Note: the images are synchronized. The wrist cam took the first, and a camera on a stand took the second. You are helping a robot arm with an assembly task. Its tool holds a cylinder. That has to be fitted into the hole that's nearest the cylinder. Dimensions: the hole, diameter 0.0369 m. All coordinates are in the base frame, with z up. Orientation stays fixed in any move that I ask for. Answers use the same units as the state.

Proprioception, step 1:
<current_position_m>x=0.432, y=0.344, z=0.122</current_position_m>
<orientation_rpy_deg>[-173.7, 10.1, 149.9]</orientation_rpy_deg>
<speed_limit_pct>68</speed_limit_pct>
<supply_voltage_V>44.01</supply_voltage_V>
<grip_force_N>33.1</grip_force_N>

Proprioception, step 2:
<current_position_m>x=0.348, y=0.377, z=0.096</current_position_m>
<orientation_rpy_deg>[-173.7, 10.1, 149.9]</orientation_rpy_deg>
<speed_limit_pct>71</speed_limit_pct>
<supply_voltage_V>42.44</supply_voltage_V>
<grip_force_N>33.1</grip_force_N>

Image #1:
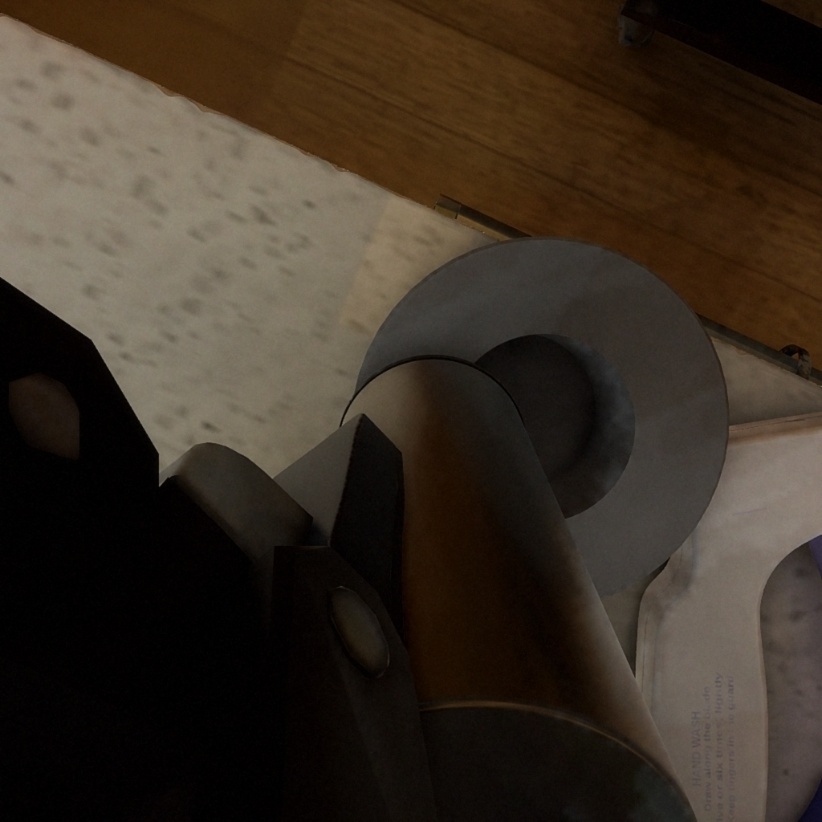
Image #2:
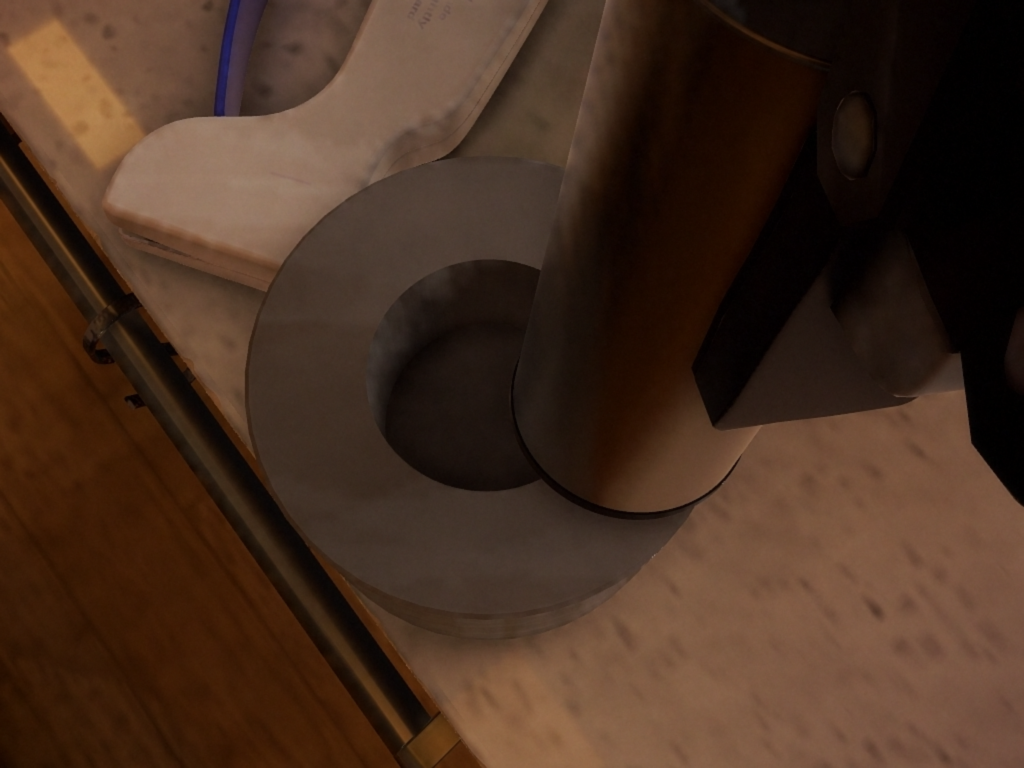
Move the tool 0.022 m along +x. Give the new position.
x=0.370, y=0.377, z=0.096
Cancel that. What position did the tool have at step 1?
x=0.432, y=0.344, z=0.122
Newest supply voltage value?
42.44 V
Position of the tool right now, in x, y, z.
x=0.348, y=0.377, z=0.096
